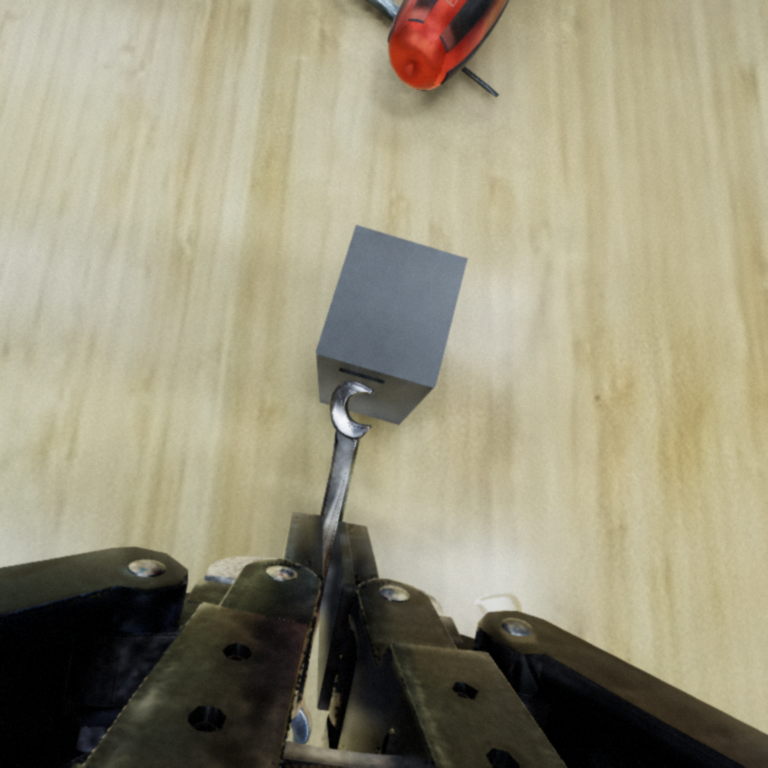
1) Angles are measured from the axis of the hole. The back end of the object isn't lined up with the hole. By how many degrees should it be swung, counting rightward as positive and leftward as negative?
-4°

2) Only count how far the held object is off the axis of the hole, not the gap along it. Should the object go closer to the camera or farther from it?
Farther

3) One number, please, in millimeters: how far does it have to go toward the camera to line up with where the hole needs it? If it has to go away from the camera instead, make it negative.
-4 mm

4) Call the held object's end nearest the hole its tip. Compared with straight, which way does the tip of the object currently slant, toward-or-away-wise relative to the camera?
Toward the camera

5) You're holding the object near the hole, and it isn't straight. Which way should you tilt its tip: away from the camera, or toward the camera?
away
